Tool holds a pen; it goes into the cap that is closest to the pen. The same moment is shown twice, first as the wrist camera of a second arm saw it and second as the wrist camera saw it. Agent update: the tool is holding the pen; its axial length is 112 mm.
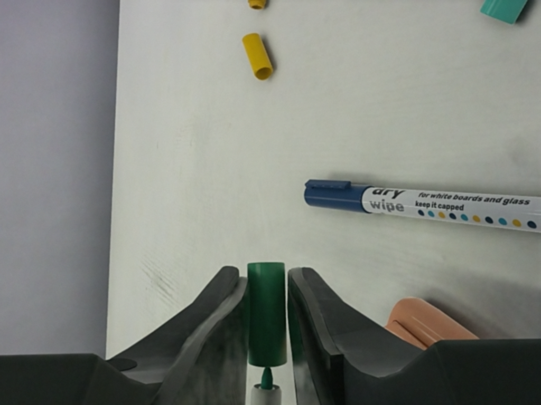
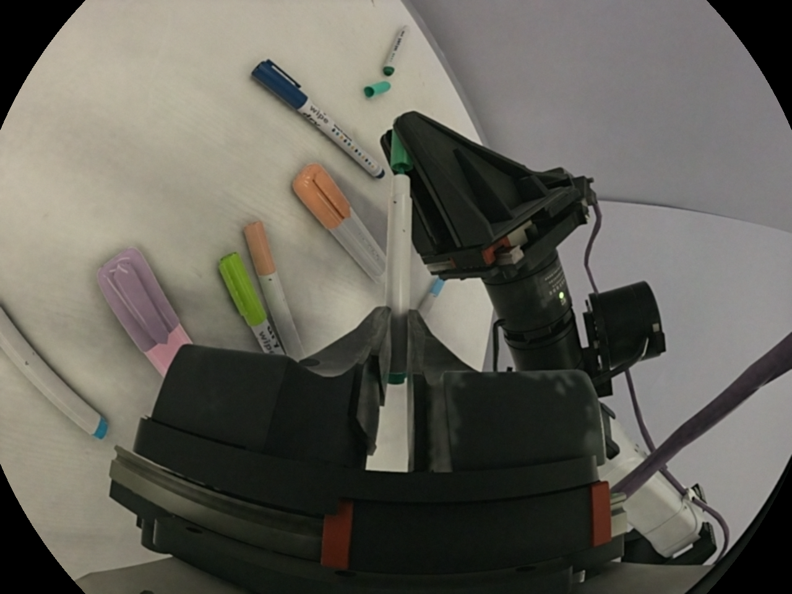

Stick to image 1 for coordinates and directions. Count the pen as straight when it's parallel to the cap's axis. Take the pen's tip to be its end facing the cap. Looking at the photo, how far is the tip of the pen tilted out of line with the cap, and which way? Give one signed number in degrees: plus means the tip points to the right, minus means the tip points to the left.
4°
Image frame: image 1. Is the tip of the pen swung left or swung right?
It's swung right.
